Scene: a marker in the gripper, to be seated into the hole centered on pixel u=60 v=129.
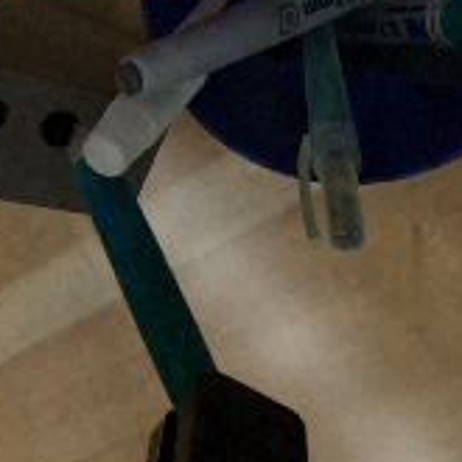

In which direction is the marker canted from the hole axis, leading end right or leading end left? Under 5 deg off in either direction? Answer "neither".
neither
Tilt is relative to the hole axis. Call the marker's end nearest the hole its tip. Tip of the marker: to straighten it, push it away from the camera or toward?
Away
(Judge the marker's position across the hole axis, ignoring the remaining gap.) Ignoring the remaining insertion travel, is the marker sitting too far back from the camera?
No.
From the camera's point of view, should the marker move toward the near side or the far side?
Toward the far side.
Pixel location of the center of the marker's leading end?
(75, 124)
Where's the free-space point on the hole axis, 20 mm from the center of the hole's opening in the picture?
(77, 170)
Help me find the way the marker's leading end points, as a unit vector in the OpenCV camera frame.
[-0.35, -0.74, 0.58]
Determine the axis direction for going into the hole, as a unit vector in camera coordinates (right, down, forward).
[-0.28, -0.59, 0.76]
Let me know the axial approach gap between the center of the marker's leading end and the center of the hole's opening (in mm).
10.5 mm
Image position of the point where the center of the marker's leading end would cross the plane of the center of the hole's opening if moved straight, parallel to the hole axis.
(66, 104)
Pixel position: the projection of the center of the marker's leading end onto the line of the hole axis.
(69, 149)
